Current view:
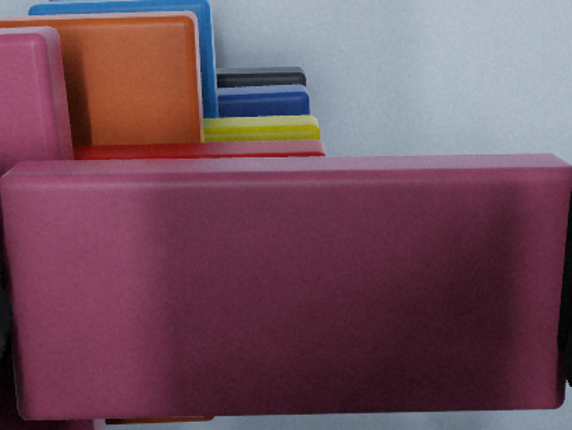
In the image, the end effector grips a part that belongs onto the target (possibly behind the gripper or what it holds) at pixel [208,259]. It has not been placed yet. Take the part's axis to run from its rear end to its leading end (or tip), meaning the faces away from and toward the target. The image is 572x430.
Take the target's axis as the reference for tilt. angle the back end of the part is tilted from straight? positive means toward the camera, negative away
+2°
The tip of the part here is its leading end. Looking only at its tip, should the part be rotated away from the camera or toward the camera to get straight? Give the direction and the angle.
Toward the camera, 2°
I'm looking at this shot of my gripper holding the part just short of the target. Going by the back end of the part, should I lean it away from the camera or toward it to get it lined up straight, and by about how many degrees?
Away from the camera, 2°
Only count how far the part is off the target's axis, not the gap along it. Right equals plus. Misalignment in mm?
7.1 mm
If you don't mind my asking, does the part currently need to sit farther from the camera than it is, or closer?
farther
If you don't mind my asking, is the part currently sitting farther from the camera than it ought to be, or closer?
closer
